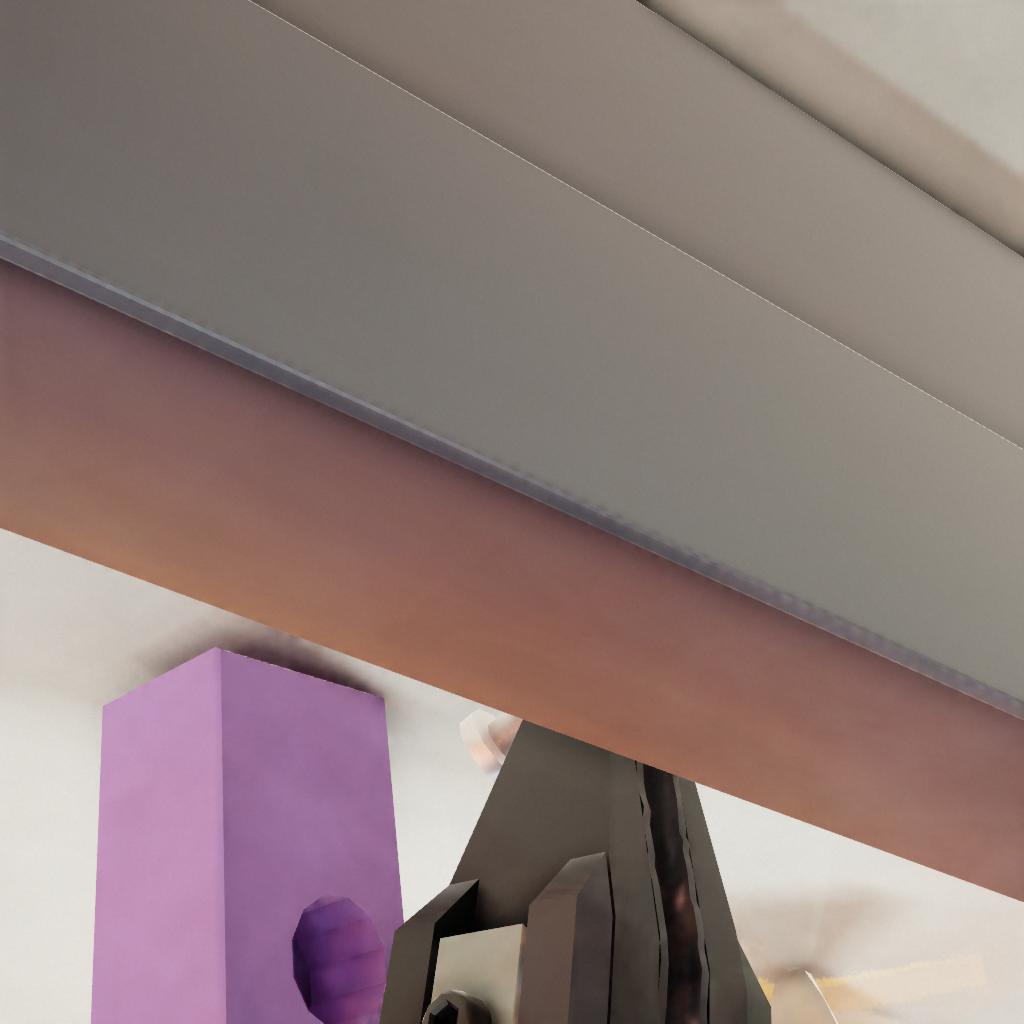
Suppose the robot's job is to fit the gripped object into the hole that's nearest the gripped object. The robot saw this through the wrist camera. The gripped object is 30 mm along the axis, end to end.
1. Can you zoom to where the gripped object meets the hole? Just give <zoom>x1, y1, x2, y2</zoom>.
<zoom>60, 404, 680, 1024</zoom>
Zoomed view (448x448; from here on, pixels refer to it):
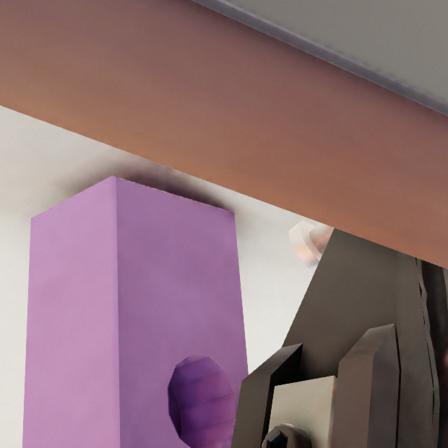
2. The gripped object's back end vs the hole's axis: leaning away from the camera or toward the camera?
away
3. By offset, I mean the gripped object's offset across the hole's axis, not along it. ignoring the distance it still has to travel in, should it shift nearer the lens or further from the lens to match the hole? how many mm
further from the lens, 1 mm
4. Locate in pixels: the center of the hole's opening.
(202, 402)
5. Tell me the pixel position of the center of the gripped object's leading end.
(310, 254)
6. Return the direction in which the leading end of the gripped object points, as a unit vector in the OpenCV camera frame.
[-0.74, 0.65, 0.19]
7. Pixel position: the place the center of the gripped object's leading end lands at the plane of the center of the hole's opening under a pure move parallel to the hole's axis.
(171, 308)
